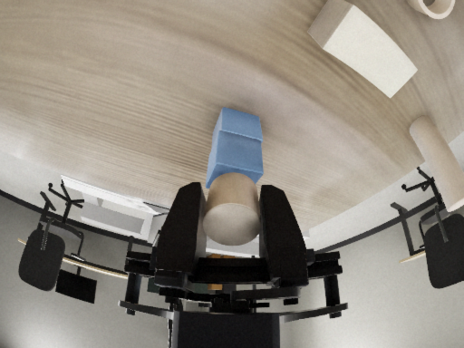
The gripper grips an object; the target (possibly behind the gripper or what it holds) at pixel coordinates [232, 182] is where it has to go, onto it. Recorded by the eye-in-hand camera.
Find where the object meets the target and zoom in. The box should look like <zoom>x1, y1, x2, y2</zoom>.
<zoom>180, 120, 300, 240</zoom>
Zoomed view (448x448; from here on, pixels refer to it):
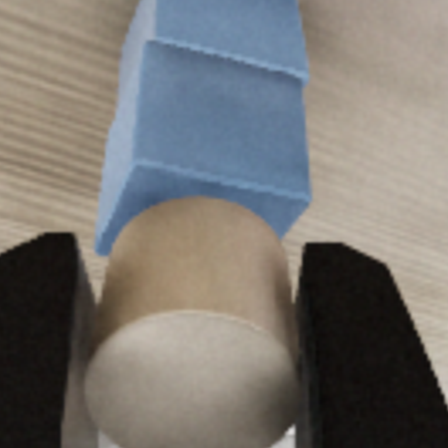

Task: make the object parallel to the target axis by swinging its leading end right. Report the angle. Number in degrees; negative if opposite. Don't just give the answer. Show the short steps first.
Leading end at (198, 273)
20 mm back along its center line: (194, 353)
If it were straight, that would be at (197, 390)
The difference has a component of 2.7 px left
At about 7.02 px/mm, that's 2.7 / 7.02 = 0.4 mm
Its back end leans asin(0.4 / 20) = 1° that way, so its leading end points right
Final answer: -1

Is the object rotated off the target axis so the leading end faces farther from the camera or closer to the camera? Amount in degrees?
26° farther

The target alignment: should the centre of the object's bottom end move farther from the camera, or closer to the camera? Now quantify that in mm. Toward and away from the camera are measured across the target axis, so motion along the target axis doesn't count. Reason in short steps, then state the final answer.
Leading end at (198, 273), target at (196, 232)
Gap along the axis ≈ 7.6 mm
Pushed straight on, it lands at (198, 233)
Its miss has a component of 0.2 px farther from the camera
Scale that way ≈ 3.21 px/mm
Offset = 0.2 / 3.21 = 0.1 mm
Final answer: 0.1 mm closer

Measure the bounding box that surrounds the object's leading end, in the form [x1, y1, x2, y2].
[108, 194, 288, 341]

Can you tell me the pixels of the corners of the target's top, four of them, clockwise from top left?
(131, 165), (316, 203), (247, 285), (90, 258)

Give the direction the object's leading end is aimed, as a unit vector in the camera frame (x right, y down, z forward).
[0.03, -0.49, 0.87]

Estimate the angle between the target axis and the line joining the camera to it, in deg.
58
